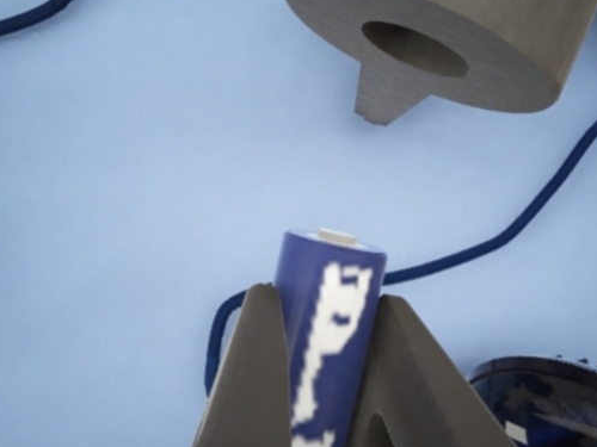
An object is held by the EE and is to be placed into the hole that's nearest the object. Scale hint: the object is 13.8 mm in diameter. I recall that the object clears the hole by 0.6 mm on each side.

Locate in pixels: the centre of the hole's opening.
(415, 50)
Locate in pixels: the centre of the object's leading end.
(338, 232)
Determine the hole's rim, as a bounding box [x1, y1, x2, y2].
[361, 21, 469, 77]
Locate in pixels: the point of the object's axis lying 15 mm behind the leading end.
(313, 344)
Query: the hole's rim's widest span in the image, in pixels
118
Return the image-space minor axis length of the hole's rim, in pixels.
34
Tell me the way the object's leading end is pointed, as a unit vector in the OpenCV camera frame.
[0.21, -0.97, -0.08]
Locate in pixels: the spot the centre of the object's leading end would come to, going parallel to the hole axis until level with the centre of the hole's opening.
(417, 53)
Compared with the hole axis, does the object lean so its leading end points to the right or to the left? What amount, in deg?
11° left
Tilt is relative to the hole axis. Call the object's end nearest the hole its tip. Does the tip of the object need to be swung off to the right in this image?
Yes.
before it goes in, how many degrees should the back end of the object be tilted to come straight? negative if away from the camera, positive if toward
+6°
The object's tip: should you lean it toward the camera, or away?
away
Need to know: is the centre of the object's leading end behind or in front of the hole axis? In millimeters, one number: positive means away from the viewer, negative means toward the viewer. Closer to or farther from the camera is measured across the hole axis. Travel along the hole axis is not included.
1
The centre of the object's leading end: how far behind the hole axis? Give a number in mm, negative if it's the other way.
1
